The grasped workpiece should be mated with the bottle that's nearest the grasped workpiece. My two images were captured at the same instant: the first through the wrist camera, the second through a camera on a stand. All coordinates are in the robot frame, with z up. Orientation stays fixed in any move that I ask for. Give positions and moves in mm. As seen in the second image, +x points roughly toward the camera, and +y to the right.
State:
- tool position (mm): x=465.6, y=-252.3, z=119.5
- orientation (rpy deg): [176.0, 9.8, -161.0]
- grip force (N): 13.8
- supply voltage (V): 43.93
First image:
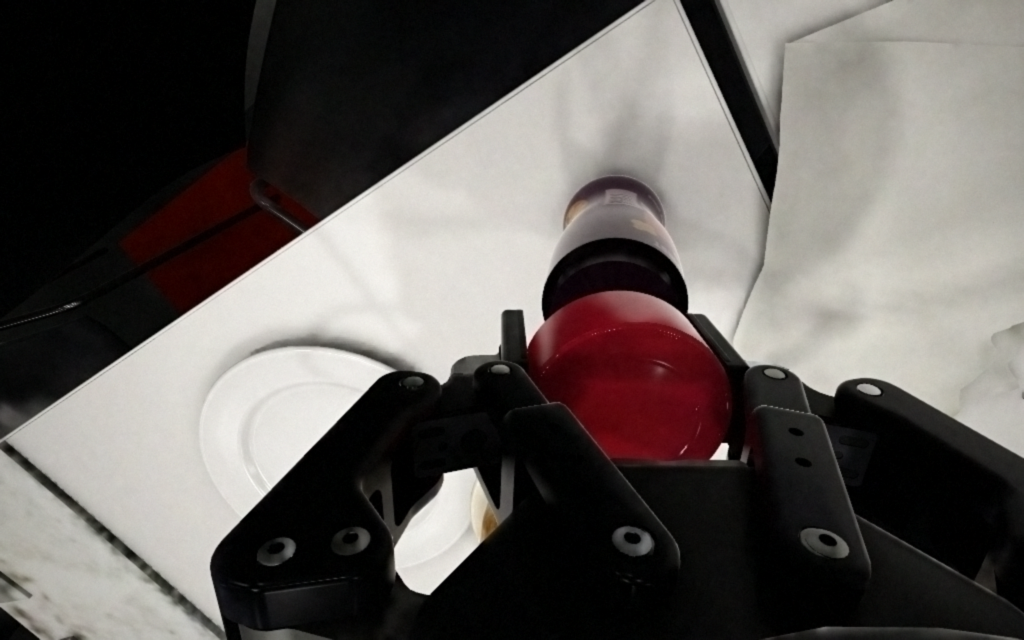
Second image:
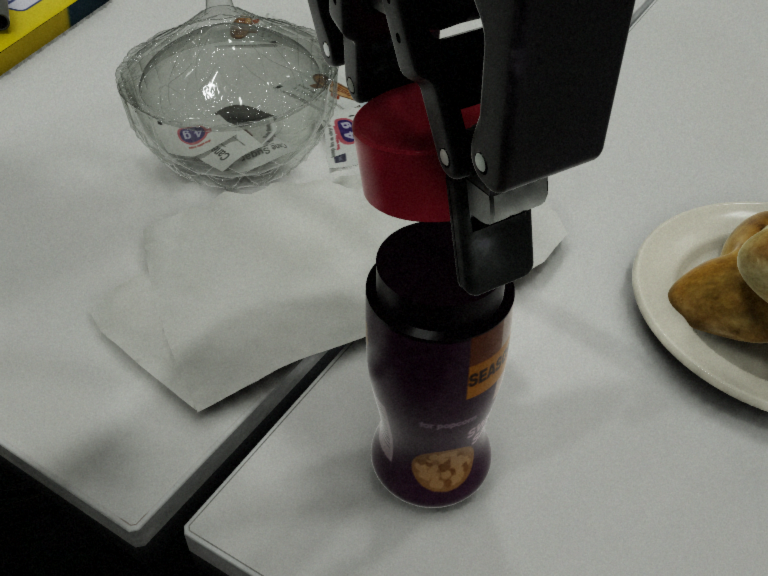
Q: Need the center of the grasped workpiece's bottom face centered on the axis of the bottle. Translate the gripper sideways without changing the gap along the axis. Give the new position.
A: x=465.4, y=-252.6, z=119.5
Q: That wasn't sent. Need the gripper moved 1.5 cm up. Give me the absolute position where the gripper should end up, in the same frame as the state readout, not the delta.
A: x=465.6, y=-252.3, z=134.5
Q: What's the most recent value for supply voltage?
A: 43.93 V
